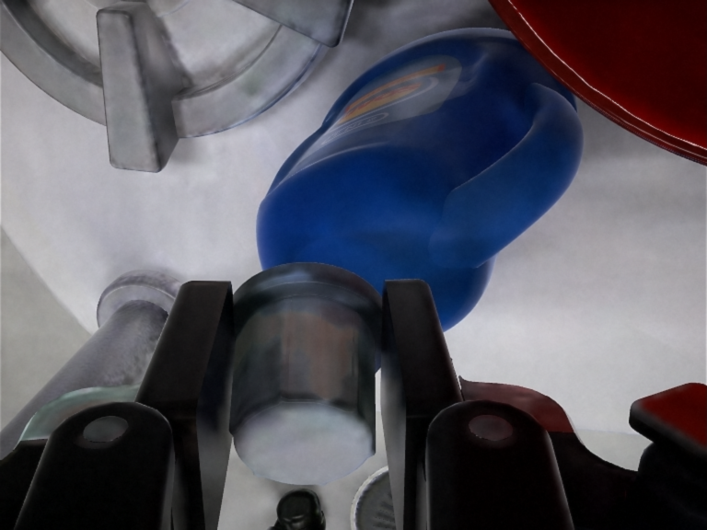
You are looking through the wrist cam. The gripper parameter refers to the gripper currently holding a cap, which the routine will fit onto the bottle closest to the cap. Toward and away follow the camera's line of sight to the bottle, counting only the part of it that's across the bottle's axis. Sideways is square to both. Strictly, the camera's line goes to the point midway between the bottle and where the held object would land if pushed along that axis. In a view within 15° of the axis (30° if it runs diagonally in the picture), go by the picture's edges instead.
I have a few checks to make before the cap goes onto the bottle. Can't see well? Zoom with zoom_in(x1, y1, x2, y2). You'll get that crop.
zoom_in(80, 40, 520, 480)
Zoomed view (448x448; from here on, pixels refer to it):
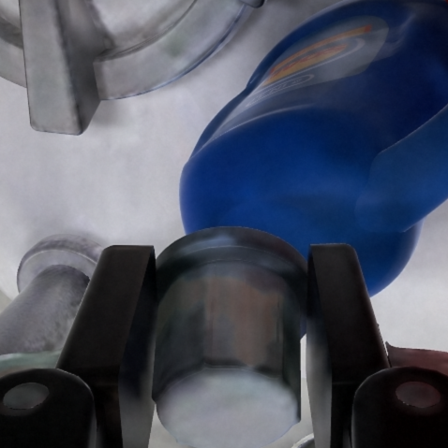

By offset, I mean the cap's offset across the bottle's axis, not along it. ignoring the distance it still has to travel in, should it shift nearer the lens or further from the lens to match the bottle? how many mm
further from the lens, 8 mm

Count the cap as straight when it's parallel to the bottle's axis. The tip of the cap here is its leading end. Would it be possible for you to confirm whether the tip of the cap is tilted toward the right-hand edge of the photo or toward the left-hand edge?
It is tilted toward the left-hand edge.

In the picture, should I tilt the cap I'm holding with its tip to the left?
No

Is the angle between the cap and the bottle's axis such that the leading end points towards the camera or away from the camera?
Towards

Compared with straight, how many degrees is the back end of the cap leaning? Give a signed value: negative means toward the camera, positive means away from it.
+2°

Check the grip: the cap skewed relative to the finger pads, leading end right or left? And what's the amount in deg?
Right, 1°
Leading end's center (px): (231, 288)
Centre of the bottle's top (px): (273, 255)
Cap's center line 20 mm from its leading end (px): (228, 390)
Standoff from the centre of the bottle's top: 25 mm
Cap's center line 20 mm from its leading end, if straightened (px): (183, 366)
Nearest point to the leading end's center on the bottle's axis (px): (230, 331)
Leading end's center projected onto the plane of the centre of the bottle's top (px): (276, 216)
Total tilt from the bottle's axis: 20°
